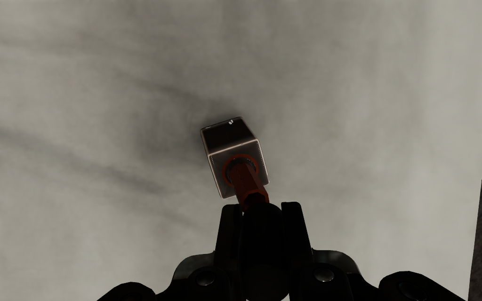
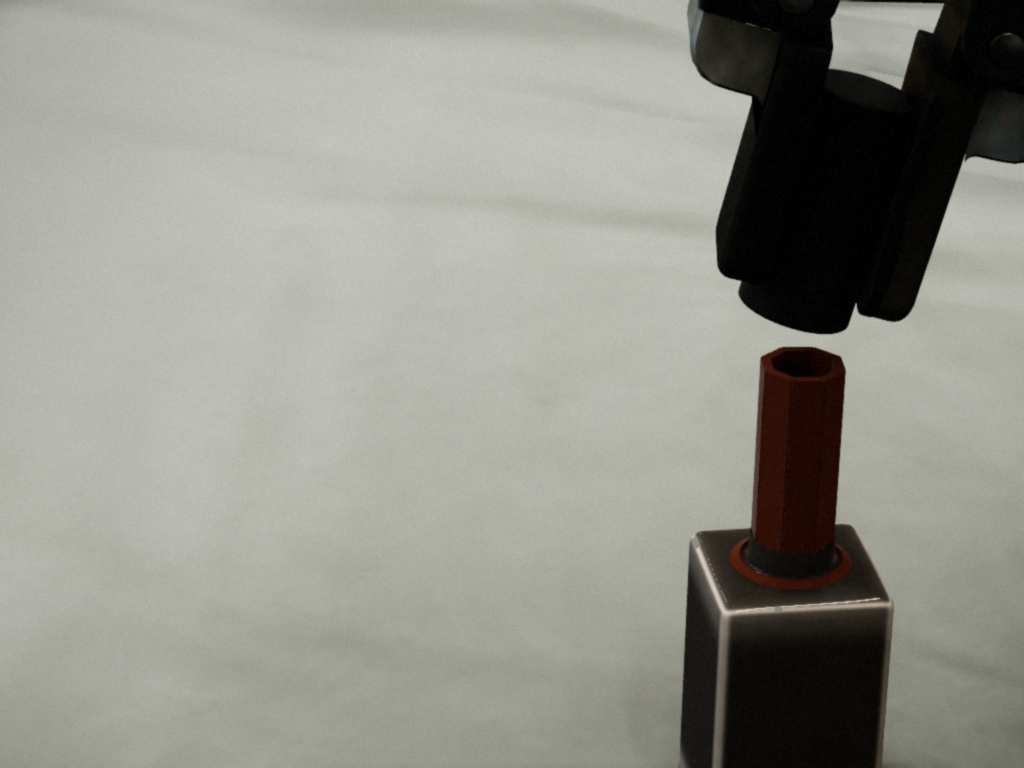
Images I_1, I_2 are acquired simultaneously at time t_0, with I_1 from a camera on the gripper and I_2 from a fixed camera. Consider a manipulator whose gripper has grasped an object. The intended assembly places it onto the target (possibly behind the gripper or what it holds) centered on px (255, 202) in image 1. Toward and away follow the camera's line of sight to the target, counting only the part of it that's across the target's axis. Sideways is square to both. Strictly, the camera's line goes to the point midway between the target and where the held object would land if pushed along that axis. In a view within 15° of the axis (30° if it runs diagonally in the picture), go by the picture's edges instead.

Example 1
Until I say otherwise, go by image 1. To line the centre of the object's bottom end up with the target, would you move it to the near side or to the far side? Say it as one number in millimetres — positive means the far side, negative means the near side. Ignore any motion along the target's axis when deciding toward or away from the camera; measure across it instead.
-4.9
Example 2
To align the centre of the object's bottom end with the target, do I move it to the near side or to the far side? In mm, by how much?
near side, 4.9 mm
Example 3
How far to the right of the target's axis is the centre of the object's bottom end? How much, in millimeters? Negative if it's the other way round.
0.2
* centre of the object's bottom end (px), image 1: [263, 219]
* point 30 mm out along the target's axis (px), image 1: [275, 245]
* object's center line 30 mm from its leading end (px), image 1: [264, 274]
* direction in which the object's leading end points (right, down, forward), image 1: [0.05, -0.41, 0.91]
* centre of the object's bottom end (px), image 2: [792, 309]
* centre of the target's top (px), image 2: [802, 363]
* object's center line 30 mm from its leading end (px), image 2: [854, 121]
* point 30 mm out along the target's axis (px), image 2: [814, 172]
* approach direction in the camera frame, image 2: [-0.02, 0.91, 0.42]
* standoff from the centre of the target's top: 6.6 mm
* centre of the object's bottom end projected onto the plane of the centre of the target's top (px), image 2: [790, 350]
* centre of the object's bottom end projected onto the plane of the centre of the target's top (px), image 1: [259, 211]
